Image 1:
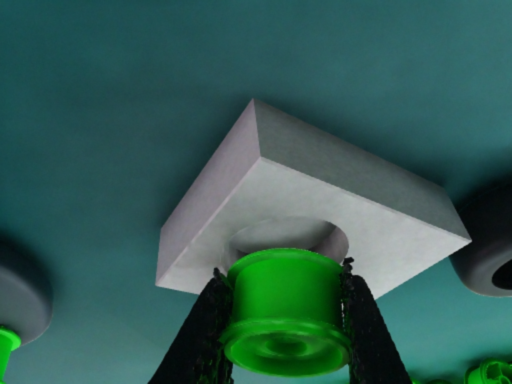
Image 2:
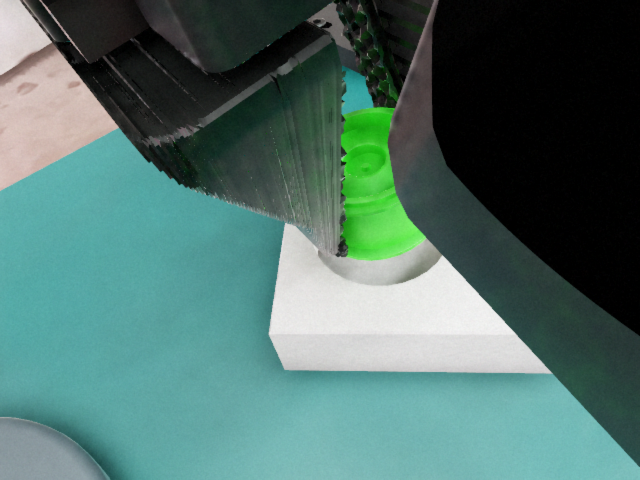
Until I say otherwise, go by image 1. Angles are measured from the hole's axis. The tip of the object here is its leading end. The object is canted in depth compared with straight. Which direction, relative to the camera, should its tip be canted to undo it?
Toward the camera

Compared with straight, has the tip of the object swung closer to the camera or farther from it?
farther

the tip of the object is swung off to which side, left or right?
right

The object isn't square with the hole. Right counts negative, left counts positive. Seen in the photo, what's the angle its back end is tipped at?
8.5°
